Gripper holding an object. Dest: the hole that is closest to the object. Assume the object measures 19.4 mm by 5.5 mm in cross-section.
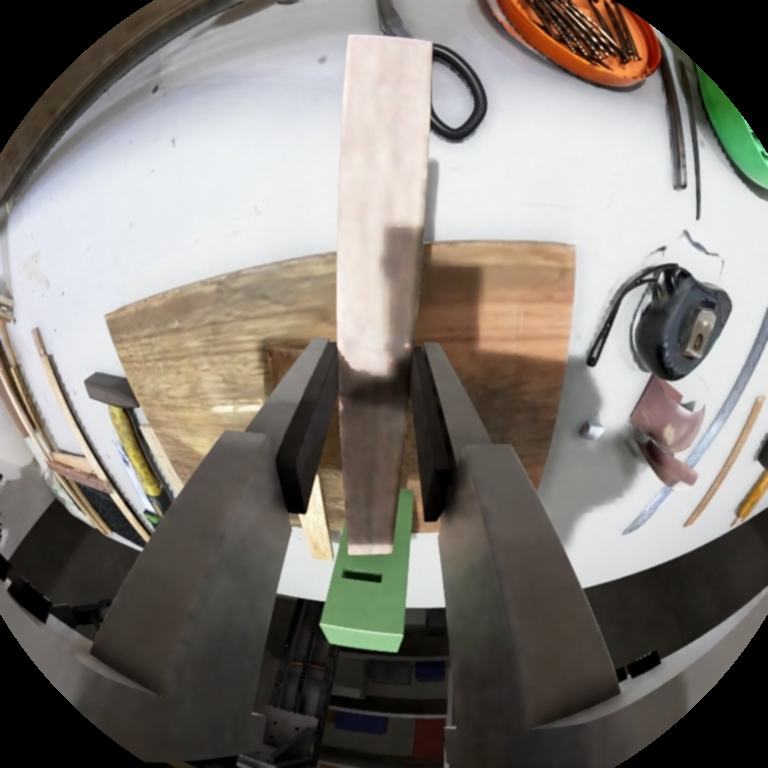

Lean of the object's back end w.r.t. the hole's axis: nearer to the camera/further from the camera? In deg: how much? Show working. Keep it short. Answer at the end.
Leading end at [370, 549]
50 mm back along its center line: [371, 474]
If it were straight, that would be at [370, 475]
The difference has a component of 1.0 px further from the camera
At about 2.13 px/mm, that's 1.0 / 2.13 = 0.5 mm
Its back end leans asin(0.5 / 50) = 1° that way, so its leading end points nearer to the camera
Answer: Further, 1°
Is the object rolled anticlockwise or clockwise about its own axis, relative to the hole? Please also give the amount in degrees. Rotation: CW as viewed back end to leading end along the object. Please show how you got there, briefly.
Across its leading end, its midline runs from [348, 550] to [391, 548]
Matched to the hole, that would run from [348, 546] to [391, 552]
So it's rolled about 11° anticlockwise
Answer: Anticlockwise, 11°
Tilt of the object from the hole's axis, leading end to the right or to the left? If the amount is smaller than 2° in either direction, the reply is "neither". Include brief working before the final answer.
Leading end at [370, 549]
50 mm back along its center line: [371, 474]
If it were straight, that would be at [370, 475]
The difference has a component of 1.9 px to the right
At about 2.99 px/mm, that's 1.9 / 2.99 = 0.6 mm
Its back end leans asin(0.6 / 50) = 1° that way, so its leading end points to the left
Answer: neither
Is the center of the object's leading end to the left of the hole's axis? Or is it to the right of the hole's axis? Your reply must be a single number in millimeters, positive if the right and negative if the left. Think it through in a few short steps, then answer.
Leading end at [370, 549], hole at [362, 575]
Gap along the axis ≈ 24.4 mm
Pushed straight in, it lands at [370, 572]
Its miss has a component of 8.4 px to the right
Scale that way ≈ 1.98 px/mm
Offset = 8.4 / 1.98 = 4.2 mm
Answer: 4.2
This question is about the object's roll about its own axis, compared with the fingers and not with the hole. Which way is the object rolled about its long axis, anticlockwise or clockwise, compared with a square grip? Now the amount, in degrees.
Anticlockwise, 6°
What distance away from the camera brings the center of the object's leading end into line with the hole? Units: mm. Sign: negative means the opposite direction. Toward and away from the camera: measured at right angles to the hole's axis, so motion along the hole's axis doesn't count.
-1.8
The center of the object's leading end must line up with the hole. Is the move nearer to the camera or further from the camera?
Nearer
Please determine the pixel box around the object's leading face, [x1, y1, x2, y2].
[348, 543, 392, 555]
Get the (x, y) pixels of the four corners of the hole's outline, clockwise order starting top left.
[343, 567], [382, 572], [381, 583], [341, 577]
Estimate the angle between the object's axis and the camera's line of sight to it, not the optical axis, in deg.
30°
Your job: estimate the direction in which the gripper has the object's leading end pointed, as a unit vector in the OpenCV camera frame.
[-0.04, 0.88, 0.48]
